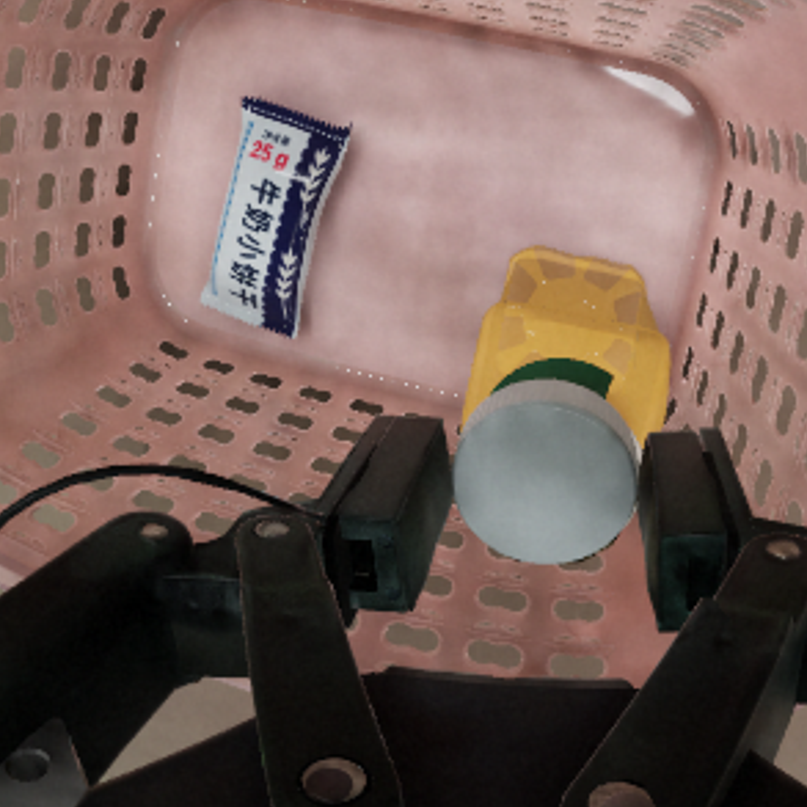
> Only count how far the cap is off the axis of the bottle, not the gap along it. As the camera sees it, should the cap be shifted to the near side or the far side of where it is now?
the far side

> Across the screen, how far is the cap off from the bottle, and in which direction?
3.0 mm to the left
